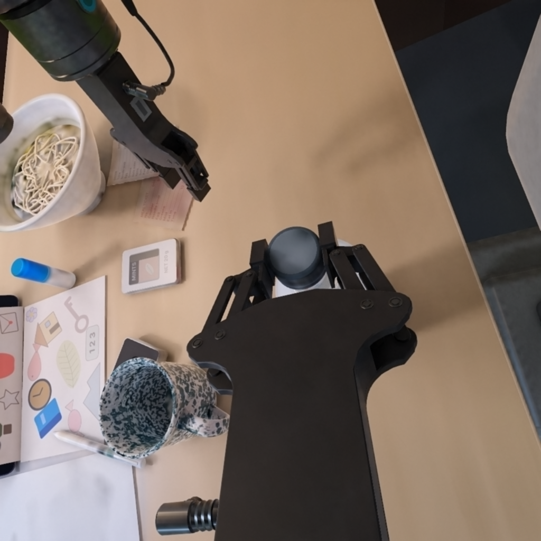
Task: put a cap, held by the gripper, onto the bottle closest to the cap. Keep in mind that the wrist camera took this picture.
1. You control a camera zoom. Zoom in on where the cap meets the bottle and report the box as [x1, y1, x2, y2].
[250, 210, 350, 310]
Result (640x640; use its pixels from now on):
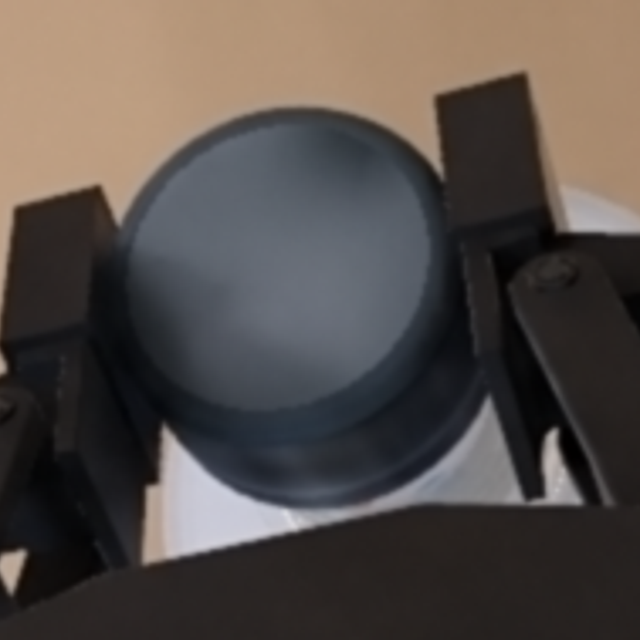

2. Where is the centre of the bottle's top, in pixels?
[363, 386]

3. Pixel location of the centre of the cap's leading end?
[327, 345]

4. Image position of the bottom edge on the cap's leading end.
[326, 511]

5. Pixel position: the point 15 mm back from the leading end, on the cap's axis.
[283, 277]

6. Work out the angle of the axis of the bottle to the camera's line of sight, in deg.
22°

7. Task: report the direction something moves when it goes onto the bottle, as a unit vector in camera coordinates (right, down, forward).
[0.36, 0.25, 0.90]

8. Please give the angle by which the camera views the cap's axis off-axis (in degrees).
26°

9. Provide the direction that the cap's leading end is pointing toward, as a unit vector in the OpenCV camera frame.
[0.31, 0.35, 0.88]

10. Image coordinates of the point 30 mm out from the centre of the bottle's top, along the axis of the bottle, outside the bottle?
[260, 290]

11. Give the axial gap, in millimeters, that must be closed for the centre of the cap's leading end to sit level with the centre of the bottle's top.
6.9 mm

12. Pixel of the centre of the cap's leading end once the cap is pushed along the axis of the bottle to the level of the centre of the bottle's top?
[349, 365]

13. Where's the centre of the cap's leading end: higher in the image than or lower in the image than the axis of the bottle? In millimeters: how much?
Higher, 2.1 mm

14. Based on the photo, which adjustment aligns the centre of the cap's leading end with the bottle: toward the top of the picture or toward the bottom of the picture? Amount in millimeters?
Down, 2.1 mm

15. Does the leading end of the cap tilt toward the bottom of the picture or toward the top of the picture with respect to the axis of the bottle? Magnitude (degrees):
Down, 6°

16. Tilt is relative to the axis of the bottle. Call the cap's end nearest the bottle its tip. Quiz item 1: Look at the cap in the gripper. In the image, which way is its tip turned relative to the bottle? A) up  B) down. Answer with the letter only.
B
